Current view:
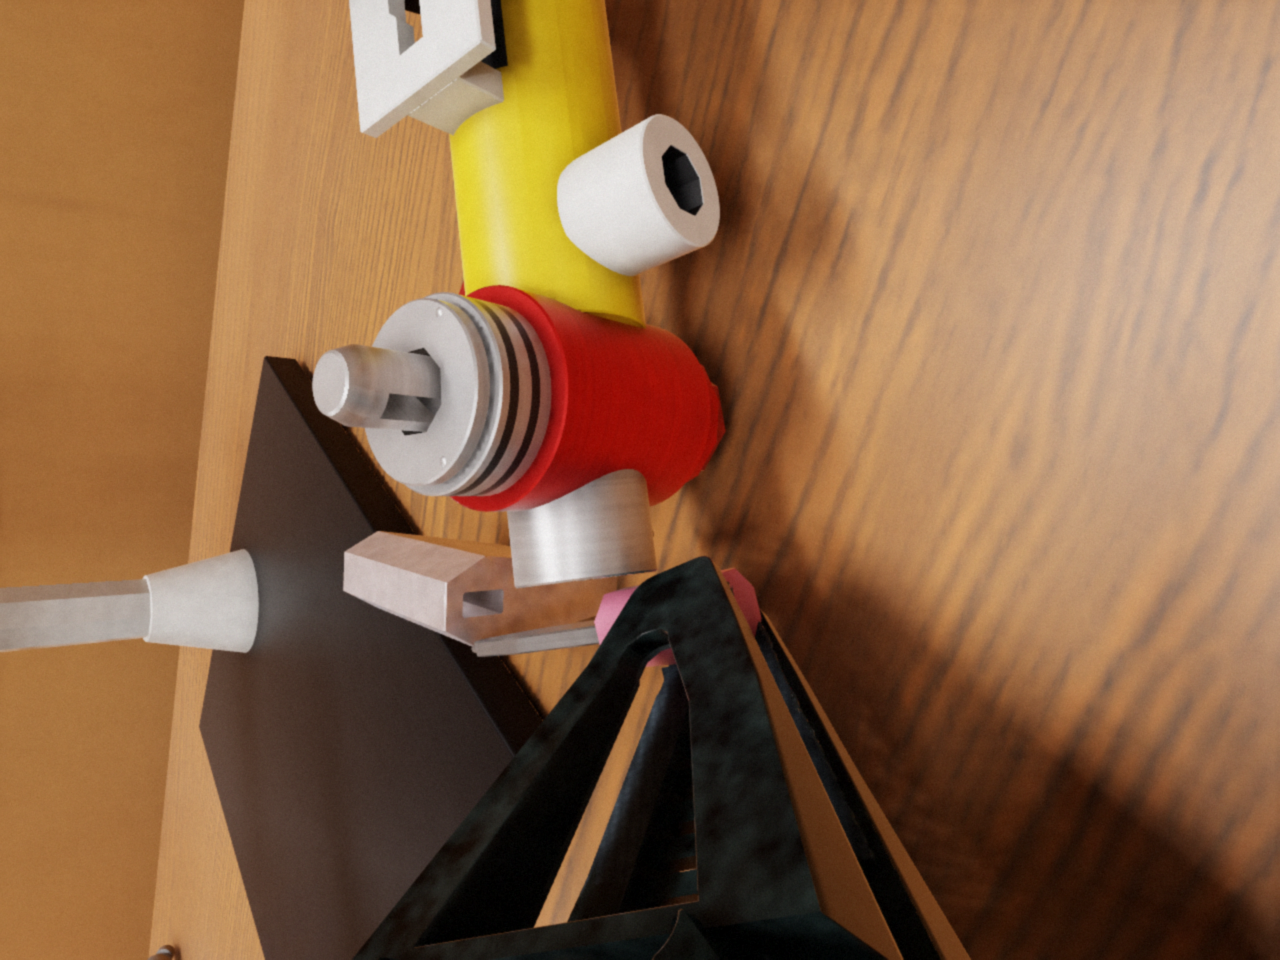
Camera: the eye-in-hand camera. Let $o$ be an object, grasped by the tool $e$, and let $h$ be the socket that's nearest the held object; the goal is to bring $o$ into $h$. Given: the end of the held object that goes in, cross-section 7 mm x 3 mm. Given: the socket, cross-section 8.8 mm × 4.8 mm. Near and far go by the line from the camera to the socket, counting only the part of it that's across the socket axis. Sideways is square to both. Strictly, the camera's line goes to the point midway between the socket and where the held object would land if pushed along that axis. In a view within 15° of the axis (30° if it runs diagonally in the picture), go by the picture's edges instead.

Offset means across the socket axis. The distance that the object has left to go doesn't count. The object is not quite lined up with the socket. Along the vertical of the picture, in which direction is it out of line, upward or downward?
Downward
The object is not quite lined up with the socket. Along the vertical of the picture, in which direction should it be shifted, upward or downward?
Upward
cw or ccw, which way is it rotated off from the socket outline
ccw
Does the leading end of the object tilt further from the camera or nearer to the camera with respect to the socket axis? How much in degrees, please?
nearer, 2°
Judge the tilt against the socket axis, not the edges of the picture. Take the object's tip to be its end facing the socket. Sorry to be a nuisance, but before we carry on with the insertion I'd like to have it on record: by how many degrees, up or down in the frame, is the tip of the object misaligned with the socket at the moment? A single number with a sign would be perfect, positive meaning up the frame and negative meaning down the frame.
-18°
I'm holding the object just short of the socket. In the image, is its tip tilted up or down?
Down
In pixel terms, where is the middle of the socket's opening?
(483, 603)
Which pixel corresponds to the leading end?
(473, 648)
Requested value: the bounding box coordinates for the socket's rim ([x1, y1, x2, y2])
[462, 588, 503, 618]
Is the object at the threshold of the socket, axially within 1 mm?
yes
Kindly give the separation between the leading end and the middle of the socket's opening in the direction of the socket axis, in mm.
0.2 mm
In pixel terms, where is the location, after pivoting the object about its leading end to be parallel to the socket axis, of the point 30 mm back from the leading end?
(565, 687)
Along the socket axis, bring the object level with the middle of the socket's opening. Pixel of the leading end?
(472, 648)
